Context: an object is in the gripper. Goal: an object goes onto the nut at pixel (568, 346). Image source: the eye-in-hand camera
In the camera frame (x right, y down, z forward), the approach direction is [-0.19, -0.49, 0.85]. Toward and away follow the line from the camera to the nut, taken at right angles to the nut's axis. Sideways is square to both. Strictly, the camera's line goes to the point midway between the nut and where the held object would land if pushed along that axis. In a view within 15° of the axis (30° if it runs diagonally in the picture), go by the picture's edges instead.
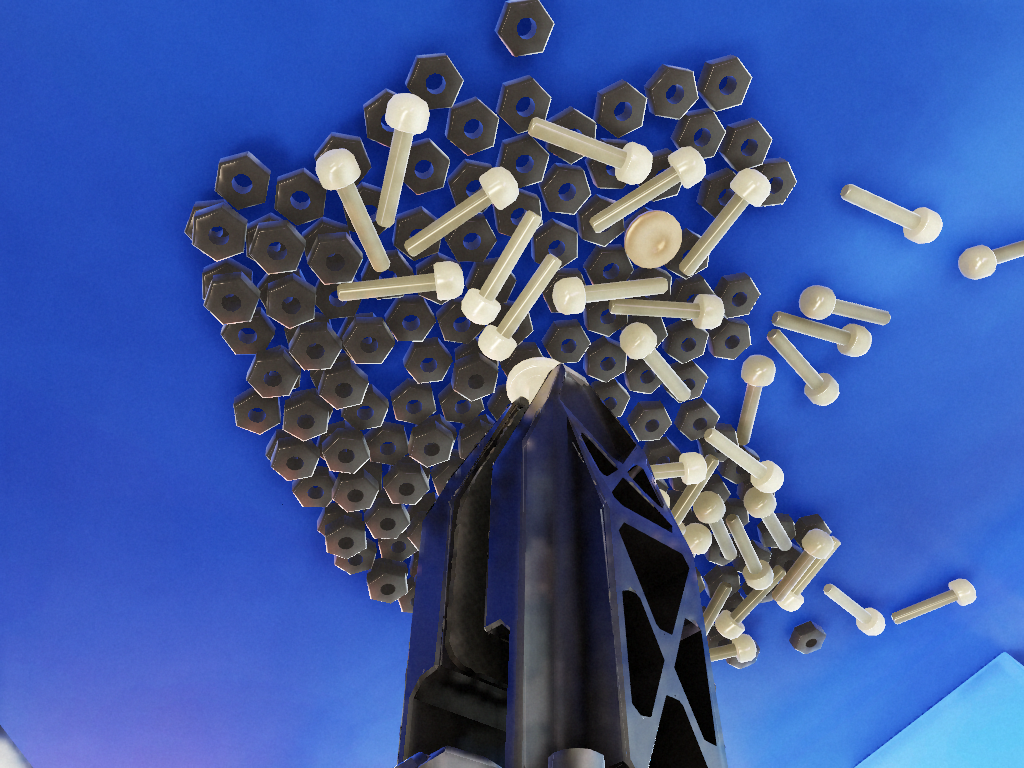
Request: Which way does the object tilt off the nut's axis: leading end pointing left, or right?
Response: Right
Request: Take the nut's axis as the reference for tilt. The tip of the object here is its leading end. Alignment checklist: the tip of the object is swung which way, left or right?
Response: right
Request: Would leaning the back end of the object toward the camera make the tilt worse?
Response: No
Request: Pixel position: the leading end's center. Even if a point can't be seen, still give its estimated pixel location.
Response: (540, 383)
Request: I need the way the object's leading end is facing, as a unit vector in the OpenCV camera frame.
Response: [0.04, -0.64, 0.77]
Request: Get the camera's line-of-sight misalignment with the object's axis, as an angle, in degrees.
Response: 40
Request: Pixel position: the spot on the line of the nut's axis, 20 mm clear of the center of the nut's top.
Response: (599, 402)
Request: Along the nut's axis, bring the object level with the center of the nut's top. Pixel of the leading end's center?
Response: (531, 364)
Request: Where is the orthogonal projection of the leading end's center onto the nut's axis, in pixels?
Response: (579, 364)
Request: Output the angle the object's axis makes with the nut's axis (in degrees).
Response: 16
